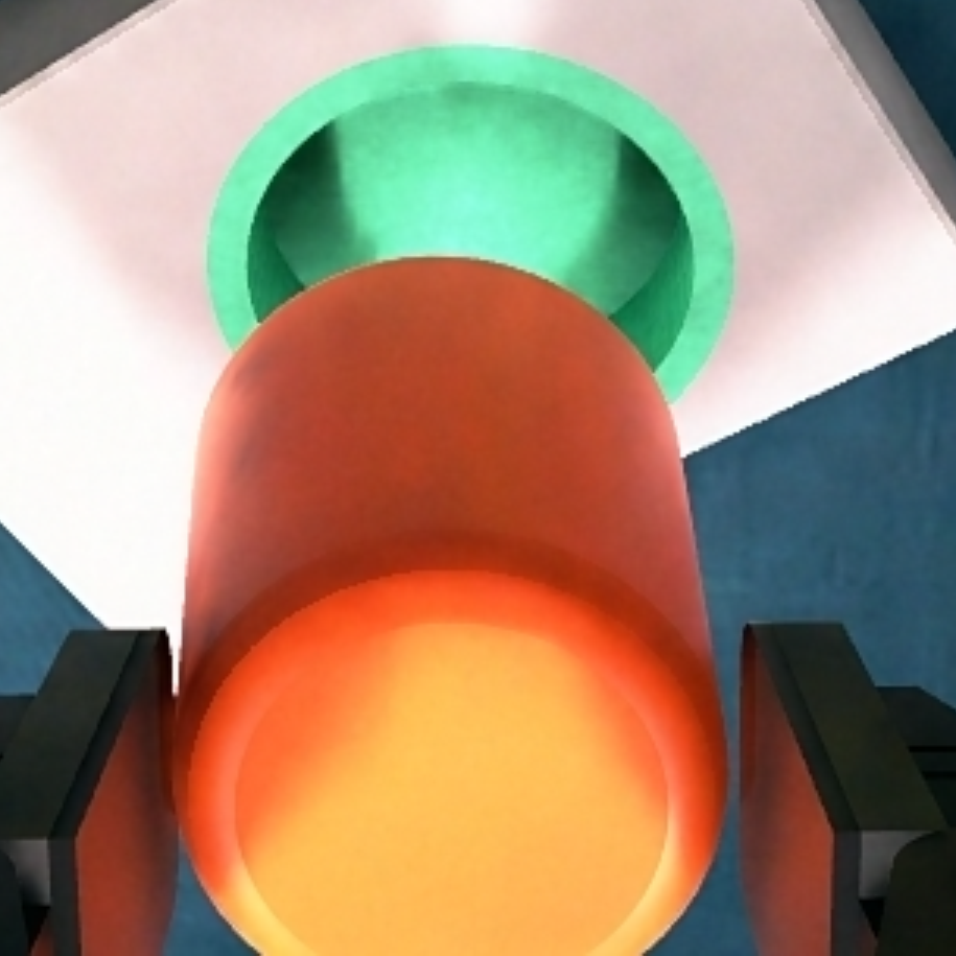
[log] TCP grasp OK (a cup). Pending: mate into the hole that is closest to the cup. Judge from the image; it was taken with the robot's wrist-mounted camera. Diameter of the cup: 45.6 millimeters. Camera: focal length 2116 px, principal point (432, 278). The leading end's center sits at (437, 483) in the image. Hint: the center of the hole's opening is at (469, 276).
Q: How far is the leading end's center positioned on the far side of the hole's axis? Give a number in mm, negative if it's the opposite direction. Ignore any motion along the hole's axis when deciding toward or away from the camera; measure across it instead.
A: +4.0
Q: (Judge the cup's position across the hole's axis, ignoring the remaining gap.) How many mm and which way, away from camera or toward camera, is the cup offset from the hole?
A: 4.0 mm away from the camera.
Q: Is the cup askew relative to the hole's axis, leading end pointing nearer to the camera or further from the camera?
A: further
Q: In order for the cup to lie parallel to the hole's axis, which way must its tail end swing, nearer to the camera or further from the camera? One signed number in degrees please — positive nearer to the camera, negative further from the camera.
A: -15
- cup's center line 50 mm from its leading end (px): (432, 784)
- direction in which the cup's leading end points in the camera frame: [0.01, -0.34, 0.94]
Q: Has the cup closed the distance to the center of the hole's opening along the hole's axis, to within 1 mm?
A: no
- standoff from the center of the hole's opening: 28.3 mm
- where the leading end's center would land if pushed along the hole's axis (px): (445, 307)
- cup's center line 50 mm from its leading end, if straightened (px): (418, 922)
